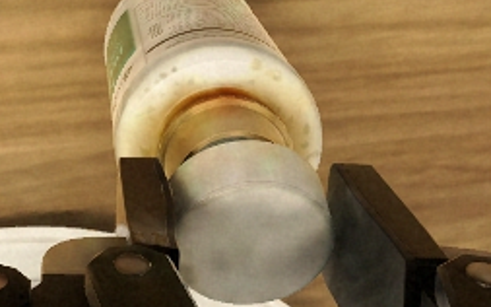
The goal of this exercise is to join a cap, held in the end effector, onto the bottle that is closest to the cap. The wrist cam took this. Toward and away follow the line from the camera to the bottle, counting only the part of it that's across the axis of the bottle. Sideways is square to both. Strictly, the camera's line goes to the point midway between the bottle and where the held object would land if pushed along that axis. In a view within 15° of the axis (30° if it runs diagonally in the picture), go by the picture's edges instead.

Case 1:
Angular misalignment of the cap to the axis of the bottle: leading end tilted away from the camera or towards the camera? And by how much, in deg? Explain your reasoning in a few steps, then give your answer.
Leading end at [240, 202]
10 mm back along its center line: [250, 243]
If it were straight, that would be at [250, 229]
The difference has a component of 14.0 px away from the camera
At about 5.59 px/mm, that's 14.0 / 5.59 = 2.5 mm
Its rear end leans asin(2.5 / 10) = 14° that way, so its leading end points towards the camera
Final answer: 14 deg towards
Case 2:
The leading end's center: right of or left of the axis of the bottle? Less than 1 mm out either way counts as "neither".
neither
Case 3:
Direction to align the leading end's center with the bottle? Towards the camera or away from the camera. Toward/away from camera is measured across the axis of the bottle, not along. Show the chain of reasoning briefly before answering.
Leading end at [240, 202], bottle at [235, 188]
Gap along the axis ≈ 9.2 mm
Pushed straight on, it lands at [231, 179]
Its miss has a component of 9.2 px towards the camera
Scale that way ≈ 5.07 px/mm
Offset = 9.2 / 5.07 = 1.8 mm
Final answer: away
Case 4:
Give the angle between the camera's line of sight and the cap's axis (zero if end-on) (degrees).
42
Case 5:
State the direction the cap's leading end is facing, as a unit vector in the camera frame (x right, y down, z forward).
[0.00, -0.50, 0.87]
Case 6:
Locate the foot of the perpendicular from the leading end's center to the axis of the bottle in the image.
[244, 211]
